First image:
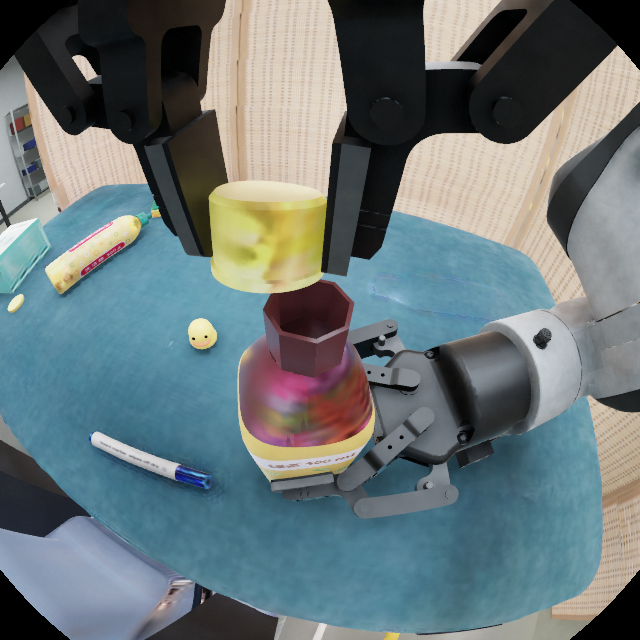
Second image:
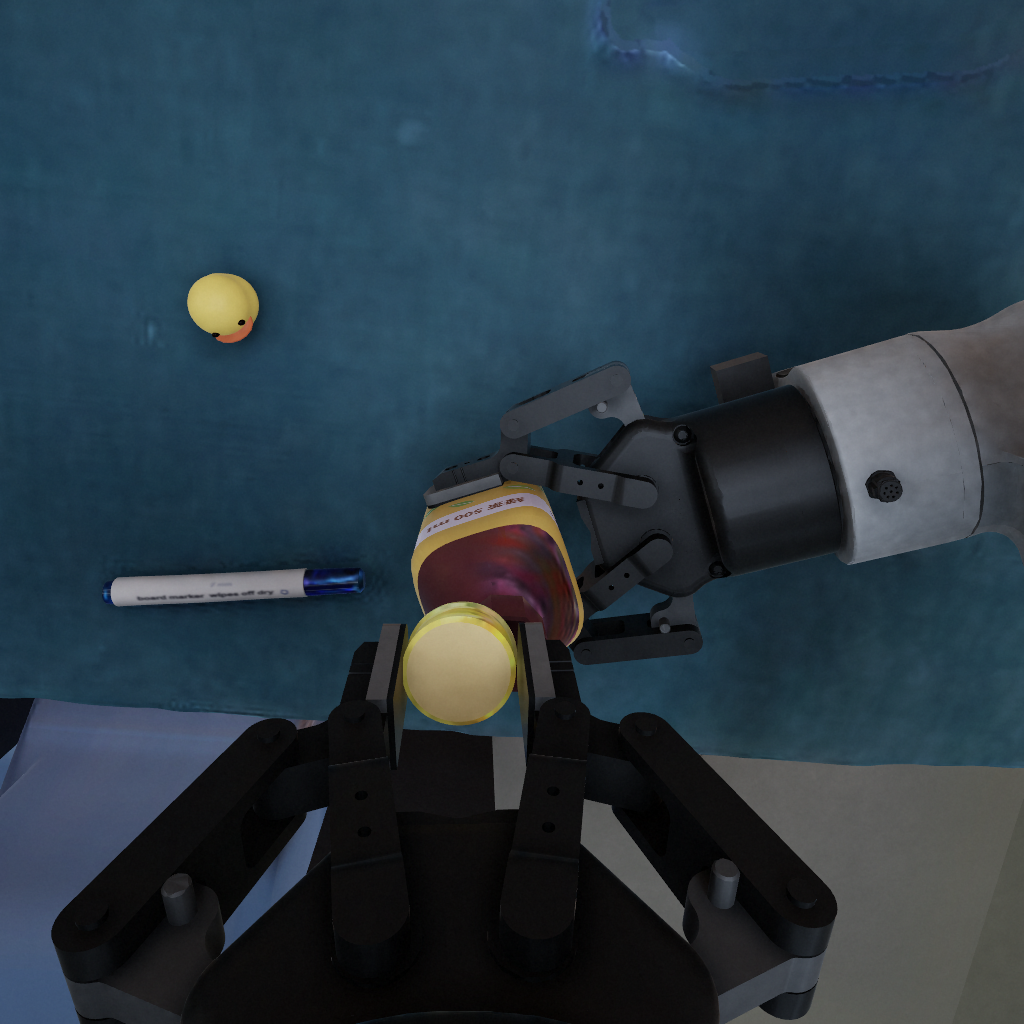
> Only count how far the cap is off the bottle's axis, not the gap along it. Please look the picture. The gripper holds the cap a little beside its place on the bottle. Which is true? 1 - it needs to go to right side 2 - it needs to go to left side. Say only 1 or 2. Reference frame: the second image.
1
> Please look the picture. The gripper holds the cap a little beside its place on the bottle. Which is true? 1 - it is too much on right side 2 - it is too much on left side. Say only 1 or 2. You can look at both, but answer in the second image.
2
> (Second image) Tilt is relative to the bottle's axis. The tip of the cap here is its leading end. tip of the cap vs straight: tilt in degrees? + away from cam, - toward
+12°
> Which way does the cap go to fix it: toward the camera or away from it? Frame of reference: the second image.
Away from the camera, 5 mm.
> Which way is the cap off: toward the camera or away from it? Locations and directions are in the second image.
Toward the camera, 5 mm.
